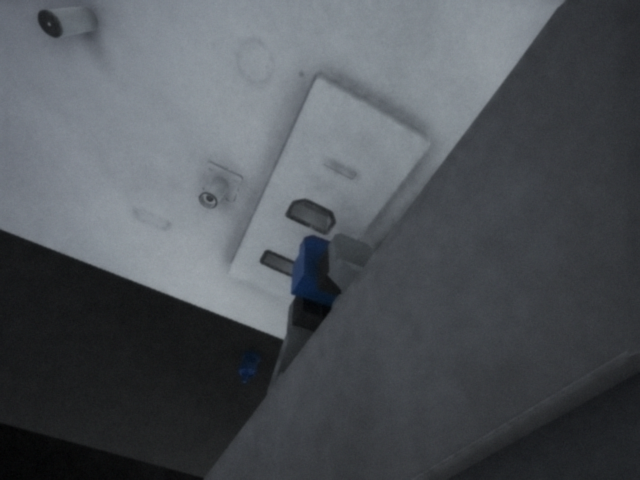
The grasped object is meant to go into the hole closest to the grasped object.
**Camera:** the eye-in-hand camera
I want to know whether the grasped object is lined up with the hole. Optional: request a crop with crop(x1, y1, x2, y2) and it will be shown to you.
crop(260, 180, 410, 330)
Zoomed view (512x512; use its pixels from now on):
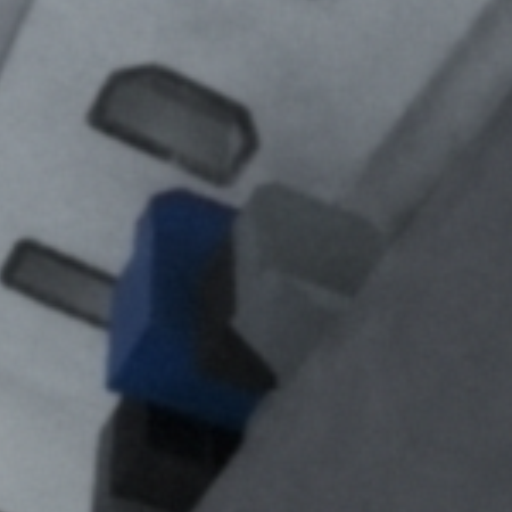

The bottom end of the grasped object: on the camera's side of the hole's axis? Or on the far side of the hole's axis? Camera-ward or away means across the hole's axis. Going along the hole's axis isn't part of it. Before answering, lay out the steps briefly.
Leading end at (211, 224), hole at (179, 122)
Gap along the axis ≈ 16.6 mm
Pushed straight in, it lands at (224, 150)
Its miss has a component of 18.0 px away from the camera
Scale that way ≈ 5.87 px/mm
Offset = 18.0 / 5.87 = 3.1 mm
So: Far side

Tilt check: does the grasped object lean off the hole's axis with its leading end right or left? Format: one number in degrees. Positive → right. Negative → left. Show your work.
Leading end at (211, 224)
20 mm back along its center line: (213, 340)
If it were straight, that would be at (191, 334)
The difference has a component of 21.9 px right
At about 8.72 px/mm, that's 21.9 / 8.72 = 2.5 mm
Its rear end leans asin(2.5 / 20) = 7° that way, so its leading end points left
So: -7

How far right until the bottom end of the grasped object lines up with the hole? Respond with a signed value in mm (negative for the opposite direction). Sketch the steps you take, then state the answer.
Leading end at (211, 224), hole at (179, 122)
Gap along the axis ≈ 16.6 mm
Pushed straight in, it lands at (224, 150)
Its miss has a component of 49.5 px right
Scale that way ≈ 7.18 px/mm
Offset = 49.5 / 7.18 = 6.9 mm
So: -6.9
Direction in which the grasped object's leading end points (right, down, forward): [-0.01, -0.65, 0.76]
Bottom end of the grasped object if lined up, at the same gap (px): (162, 195)
